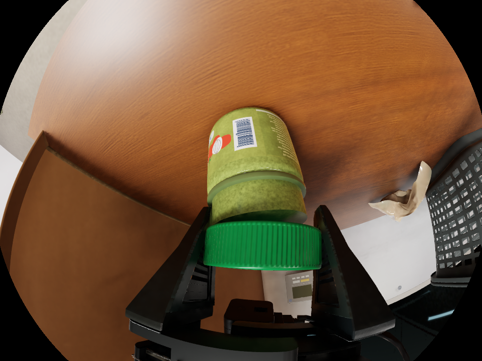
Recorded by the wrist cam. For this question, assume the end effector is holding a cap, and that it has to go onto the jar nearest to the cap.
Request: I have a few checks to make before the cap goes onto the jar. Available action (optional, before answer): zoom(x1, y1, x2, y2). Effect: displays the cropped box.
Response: zoom(170, 150, 340, 320)
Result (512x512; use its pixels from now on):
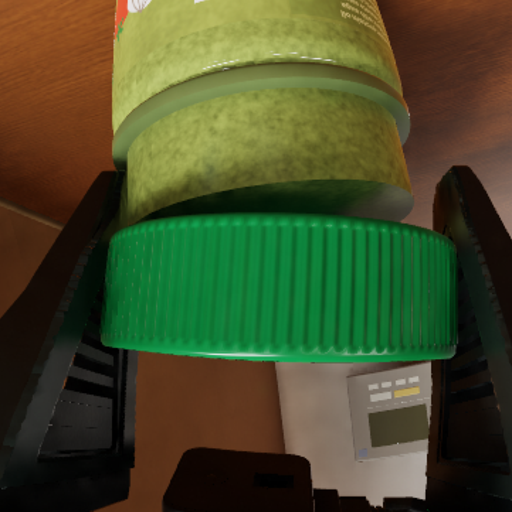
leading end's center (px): [282, 260]
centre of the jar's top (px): [272, 233]
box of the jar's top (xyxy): [126, 179, 415, 264]
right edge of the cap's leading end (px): [449, 258]
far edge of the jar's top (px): [276, 261]
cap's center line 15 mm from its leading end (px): [278, 335]
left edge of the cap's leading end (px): [118, 251]
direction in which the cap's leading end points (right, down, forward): [0.08, -0.87, 0.49]
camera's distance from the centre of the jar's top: 10.9 cm
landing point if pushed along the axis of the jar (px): [278, 226]
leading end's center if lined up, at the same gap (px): [276, 265]
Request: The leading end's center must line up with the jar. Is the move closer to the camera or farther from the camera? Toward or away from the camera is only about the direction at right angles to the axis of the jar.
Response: farther
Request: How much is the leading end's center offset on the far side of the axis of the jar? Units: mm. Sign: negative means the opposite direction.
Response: -4.2
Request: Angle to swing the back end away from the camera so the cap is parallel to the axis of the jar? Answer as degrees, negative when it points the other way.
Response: 0
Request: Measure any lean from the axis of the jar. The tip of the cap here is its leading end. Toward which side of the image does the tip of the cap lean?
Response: Right
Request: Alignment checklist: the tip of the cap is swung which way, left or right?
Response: right
